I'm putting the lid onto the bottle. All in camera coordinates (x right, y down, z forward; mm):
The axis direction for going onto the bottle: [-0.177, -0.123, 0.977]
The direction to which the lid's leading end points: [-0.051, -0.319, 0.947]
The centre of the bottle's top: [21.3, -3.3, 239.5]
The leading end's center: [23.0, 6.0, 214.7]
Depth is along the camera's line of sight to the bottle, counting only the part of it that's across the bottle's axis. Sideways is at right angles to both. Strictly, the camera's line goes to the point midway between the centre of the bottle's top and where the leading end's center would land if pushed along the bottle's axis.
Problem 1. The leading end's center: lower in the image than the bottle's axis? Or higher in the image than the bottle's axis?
lower
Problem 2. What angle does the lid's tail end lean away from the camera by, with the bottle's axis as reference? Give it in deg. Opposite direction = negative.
-1
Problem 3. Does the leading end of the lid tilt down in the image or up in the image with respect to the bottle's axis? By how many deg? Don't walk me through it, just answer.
up, 13°
